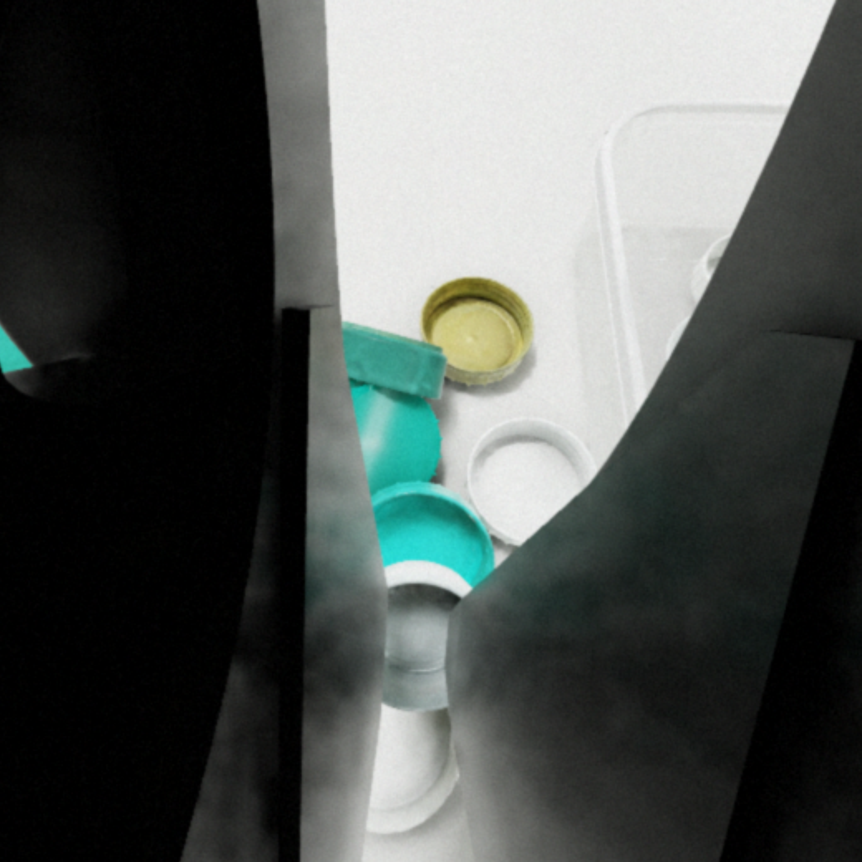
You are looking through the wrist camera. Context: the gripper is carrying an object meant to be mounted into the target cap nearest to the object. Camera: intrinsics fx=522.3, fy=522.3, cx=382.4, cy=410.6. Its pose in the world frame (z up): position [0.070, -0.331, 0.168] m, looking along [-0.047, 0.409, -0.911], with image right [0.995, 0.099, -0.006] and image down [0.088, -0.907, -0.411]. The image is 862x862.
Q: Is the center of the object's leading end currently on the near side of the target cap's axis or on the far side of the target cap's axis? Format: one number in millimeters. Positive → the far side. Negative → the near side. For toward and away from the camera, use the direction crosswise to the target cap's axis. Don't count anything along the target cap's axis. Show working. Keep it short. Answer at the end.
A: Leading end at (417, 616), target cap at (416, 566)
Gap along the axis ≈ 29.5 mm
Pushed straight in, it lands at (417, 548)
Its miss has a component of 17.7 px to the near side
Scale that way ≈ 3.53 px/mm
Offset = 17.7 / 3.53 = 5.0 mm
Answer: -5.0
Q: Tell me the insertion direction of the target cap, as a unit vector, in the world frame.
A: [0.00, 0.60, -0.80]
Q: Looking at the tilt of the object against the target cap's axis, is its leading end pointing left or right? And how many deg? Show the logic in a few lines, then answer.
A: Leading end at (417, 616)
10 mm back along its center line: (416, 647)
If it were straight, that would be at (417, 648)
The difference has a component of 0.3 px left
At about 5.4 px/mm, that's 0.3 / 5.4 = 0.1 mm
Its tail end leans asin(0.1 / 10) = 1° that way, so its leading end points right
Answer: right, 1 deg
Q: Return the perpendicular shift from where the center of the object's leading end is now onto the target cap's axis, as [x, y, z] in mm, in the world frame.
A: [0.3, -4.0, -3.0]
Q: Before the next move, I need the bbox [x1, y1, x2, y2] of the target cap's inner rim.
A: [343, 495, 491, 632]
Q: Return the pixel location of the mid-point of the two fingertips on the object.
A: (419, 634)
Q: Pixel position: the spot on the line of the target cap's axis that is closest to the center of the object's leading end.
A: (416, 637)
